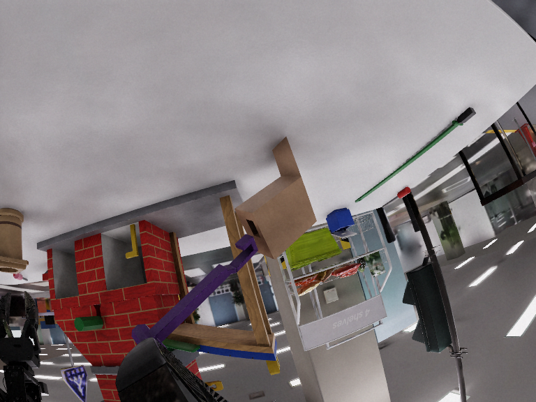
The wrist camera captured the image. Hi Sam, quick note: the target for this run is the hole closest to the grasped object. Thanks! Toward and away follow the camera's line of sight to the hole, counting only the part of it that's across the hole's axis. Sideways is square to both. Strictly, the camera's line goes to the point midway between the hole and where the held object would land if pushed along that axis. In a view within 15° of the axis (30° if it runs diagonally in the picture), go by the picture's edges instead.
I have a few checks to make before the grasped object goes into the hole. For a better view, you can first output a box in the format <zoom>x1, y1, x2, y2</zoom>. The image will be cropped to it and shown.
<zoom>160, 170, 290, 300</zoom>
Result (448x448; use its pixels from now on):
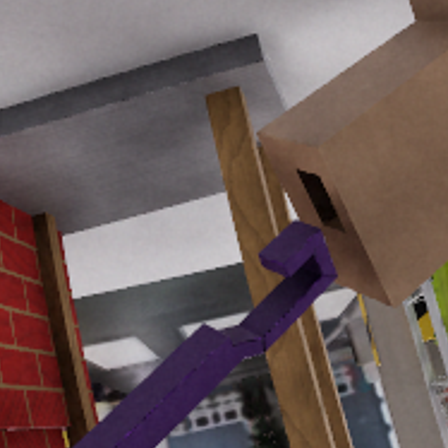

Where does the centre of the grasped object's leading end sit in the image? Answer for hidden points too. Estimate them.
(317, 247)

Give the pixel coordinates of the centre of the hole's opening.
(321, 201)

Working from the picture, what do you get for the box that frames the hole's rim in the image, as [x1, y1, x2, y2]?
[295, 168, 346, 233]

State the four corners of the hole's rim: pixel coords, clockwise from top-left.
(295, 168), (319, 175), (346, 233), (323, 225)

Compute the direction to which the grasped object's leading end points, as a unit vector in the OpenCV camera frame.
[0.60, -0.55, 0.59]

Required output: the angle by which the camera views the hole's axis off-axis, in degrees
67 deg

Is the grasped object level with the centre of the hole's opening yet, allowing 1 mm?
No

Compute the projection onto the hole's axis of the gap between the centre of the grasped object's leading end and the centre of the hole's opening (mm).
8.8 mm

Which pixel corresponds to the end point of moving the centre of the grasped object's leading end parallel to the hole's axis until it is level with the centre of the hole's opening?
(345, 224)

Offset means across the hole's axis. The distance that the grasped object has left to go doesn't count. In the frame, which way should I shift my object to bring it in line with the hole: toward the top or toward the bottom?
top

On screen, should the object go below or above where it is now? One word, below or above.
above

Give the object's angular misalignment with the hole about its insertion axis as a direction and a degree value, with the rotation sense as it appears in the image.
clockwise 11 deg

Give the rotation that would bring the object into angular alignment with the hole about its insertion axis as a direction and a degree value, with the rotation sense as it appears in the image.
anticlockwise 11 deg

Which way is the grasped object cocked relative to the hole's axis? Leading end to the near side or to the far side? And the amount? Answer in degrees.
Far side, 6 deg

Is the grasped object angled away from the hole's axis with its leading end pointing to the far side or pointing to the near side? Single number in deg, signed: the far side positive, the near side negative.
6

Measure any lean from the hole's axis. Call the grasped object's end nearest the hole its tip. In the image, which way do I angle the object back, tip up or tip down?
Tip down

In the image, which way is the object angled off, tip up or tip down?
Tip up
